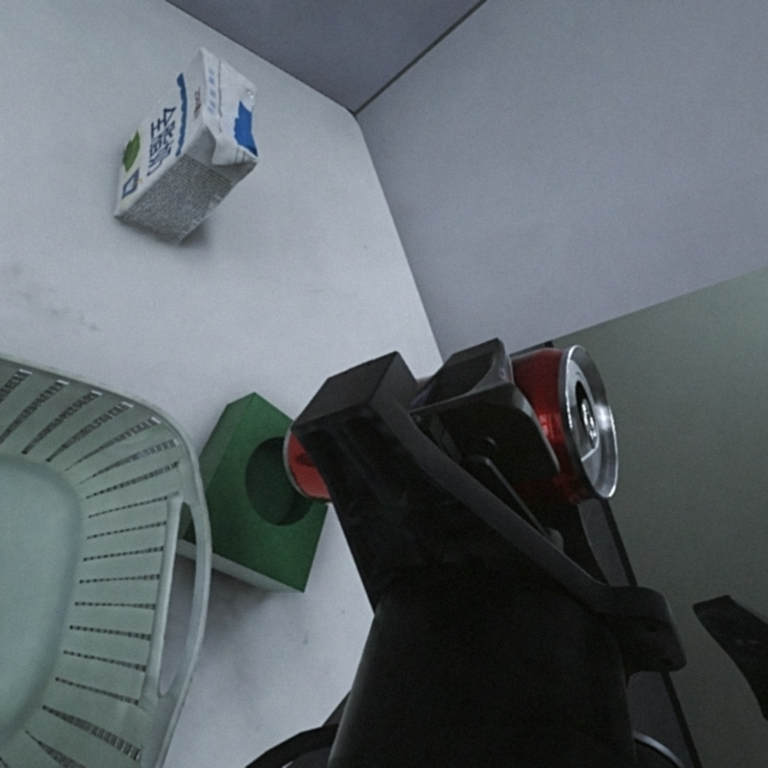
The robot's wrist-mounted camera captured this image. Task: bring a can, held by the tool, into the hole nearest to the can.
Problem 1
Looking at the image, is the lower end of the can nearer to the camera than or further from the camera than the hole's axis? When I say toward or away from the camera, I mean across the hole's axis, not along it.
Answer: Nearer
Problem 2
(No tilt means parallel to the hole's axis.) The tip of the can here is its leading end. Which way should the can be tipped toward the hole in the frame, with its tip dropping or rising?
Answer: dropping
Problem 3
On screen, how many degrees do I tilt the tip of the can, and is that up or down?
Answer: 6°, down
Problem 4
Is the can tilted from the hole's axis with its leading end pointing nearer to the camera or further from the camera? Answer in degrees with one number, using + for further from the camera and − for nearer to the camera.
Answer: 4
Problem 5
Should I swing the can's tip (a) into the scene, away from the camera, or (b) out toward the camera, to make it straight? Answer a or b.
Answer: b
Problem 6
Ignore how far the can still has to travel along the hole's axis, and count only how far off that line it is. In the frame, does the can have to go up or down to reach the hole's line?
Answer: It has to go down in the frame.
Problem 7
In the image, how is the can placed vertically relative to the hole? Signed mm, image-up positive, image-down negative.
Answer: +10 mm
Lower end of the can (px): [320, 453]
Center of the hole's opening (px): [283, 479]
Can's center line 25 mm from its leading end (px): [350, 449]
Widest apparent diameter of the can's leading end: 93 px
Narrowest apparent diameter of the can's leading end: 71 px
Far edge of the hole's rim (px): [315, 471]
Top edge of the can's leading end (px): [313, 408]
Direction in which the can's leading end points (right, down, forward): [-0.75, 0.18, 0.64]
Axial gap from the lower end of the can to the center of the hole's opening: 54 mm
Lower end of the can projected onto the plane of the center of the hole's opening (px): [264, 468]
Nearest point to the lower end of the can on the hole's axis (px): [340, 466]
